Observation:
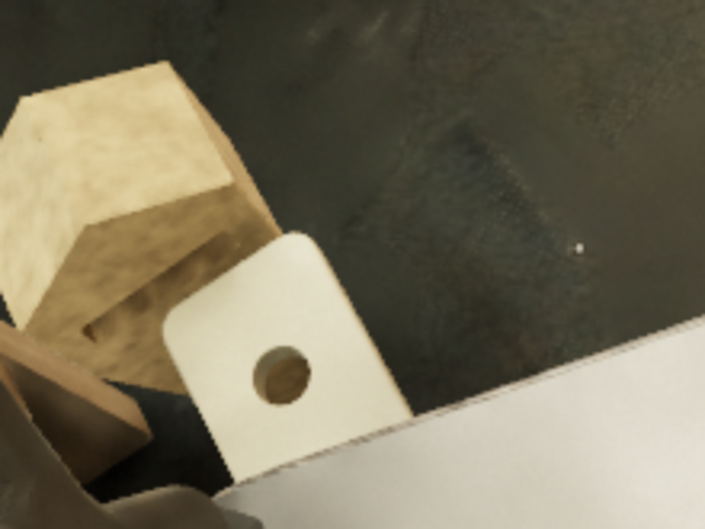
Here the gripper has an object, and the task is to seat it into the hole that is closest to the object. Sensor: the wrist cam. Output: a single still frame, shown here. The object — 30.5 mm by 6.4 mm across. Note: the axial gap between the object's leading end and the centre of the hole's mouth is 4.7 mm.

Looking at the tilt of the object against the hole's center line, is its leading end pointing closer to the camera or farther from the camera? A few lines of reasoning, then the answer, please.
If it were straight, the object would be seen about 57° from end-on
It's seen about 62° from end-on
Its back end leans 62 - 57 = 5° farther from the camera, so its leading end points closer to the camera
Final answer: Closer
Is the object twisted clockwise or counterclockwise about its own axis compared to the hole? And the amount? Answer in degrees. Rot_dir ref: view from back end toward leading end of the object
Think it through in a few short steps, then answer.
Across its leading end, its midline runs from (166, 318) to (300, 231)
Matched to the hole, that would run from (167, 318) to (299, 230)
So it's rolled about 1° clockwise
Final answer: Clockwise, 1°
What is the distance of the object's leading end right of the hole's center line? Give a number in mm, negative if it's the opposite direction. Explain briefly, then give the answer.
Leading end at (232, 275), hole at (159, 288)
Gap along the axis ≈ 4.7 mm
Pushed straight in, it lands at (221, 254)
Its miss has a component of 70.4 px right
Scale that way ≈ 5.79 px/mm
Offset = 70.4 / 5.79 = 12.2 mm
Final answer: 12.2
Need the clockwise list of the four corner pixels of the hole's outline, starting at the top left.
(77, 331), (224, 228), (241, 246), (98, 344)
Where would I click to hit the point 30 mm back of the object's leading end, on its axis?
(310, 421)
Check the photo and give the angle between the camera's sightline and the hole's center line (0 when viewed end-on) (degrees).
56°
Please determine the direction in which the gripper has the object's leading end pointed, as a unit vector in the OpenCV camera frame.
[-0.44, -0.86, 0.27]
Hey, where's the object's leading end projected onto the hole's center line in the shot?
(170, 309)
